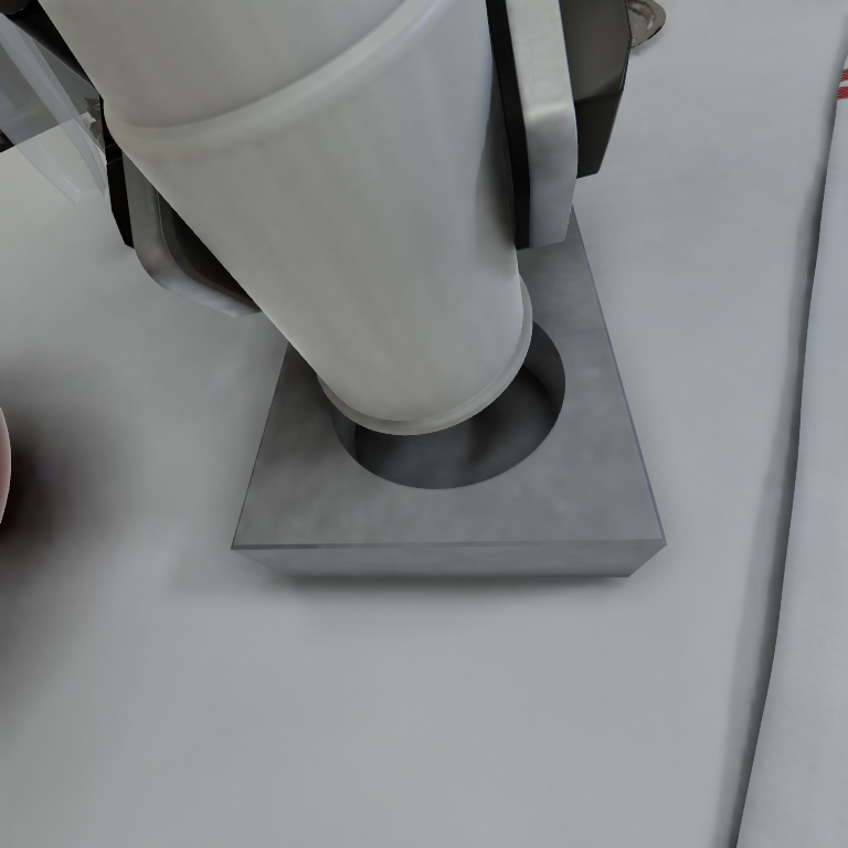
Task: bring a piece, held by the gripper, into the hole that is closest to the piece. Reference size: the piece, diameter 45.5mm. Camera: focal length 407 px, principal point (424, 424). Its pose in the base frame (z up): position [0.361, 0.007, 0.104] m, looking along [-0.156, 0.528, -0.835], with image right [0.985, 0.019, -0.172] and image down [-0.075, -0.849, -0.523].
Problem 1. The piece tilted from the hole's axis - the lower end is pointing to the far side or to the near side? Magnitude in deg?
Far side, 7°

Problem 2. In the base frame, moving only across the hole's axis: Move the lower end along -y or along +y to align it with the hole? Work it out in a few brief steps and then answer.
Move right ≈ 2.4 mm, along [0.98, 0.19, 0.00]
Move to the far side ≈ -9.1 mm, along [-0.19, 0.98, 0.00]
y: 2.4 × 0.19 + -9.1 × 0.98 = -8.5 mm
Answer: -y

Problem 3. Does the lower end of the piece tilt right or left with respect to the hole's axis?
Right

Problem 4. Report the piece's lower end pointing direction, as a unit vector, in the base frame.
[0.10, 0.15, -0.98]

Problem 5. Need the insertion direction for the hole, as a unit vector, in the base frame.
[0.00, 0.00, -1.00]

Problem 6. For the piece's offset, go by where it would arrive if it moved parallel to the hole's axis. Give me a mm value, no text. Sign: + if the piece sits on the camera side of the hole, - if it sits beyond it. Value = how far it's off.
-9.1

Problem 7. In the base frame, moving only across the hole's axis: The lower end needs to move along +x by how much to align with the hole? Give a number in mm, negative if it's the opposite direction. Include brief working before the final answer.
Move right ≈ 2.4 mm, along [0.98, 0.19, 0.00]
Move to the far side ≈ -9.1 mm, along [-0.19, 0.98, 0.00]
x: 2.4 × 0.98 + -9.1 × -0.19 = 4.1 mm
Answer: 4.1

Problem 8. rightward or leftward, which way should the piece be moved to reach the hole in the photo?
rightward

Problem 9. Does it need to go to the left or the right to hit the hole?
right

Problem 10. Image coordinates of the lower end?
(419, 333)

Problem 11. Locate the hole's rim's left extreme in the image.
(329, 406)

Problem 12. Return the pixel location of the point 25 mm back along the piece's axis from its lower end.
(373, 238)

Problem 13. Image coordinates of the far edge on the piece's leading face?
(399, 256)

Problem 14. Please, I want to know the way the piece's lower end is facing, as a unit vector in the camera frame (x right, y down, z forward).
[0.27, 0.38, 0.89]

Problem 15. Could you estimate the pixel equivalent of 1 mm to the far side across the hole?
3.8

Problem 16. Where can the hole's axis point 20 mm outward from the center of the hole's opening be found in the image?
(425, 304)

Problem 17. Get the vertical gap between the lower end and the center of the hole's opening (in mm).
5.2 mm

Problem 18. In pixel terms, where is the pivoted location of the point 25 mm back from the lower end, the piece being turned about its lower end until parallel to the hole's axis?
(389, 219)

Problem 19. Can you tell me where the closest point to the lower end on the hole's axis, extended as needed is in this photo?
(438, 362)

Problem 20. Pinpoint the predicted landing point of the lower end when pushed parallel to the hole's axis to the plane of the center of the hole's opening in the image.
(423, 350)

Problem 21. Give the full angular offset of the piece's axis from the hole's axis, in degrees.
10°
